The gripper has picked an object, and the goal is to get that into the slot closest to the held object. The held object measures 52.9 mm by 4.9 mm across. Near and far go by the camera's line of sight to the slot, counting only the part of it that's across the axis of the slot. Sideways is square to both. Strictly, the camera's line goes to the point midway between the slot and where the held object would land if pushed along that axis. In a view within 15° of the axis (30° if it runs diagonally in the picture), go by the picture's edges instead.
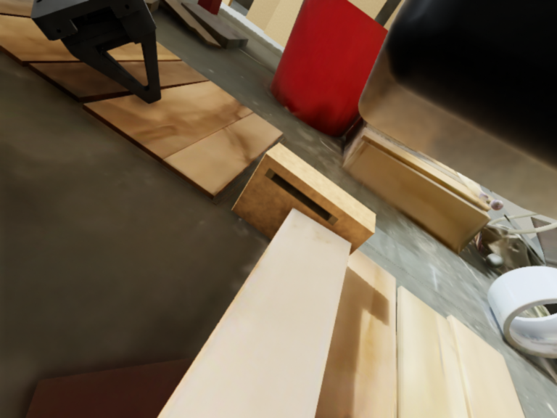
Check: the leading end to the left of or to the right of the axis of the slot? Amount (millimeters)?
Right, 23.7 mm

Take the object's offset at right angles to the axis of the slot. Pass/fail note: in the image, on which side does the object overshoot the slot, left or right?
Right

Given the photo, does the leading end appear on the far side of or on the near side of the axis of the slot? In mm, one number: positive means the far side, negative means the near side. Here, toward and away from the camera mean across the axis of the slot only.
15.4

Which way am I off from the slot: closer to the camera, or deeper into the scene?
Deeper into the scene.

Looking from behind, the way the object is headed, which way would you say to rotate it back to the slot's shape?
Clockwise.

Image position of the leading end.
(320, 227)

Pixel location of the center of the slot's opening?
(301, 197)

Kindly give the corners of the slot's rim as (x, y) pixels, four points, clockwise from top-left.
(274, 172), (332, 215), (327, 221), (270, 178)

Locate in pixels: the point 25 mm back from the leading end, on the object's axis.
(313, 244)

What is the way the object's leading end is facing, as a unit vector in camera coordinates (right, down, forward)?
[0.33, -0.43, 0.84]

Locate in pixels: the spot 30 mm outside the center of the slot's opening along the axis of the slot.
(289, 215)

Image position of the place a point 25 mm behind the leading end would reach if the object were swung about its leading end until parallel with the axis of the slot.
(313, 245)

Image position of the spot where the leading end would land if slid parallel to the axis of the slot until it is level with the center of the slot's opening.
(321, 226)
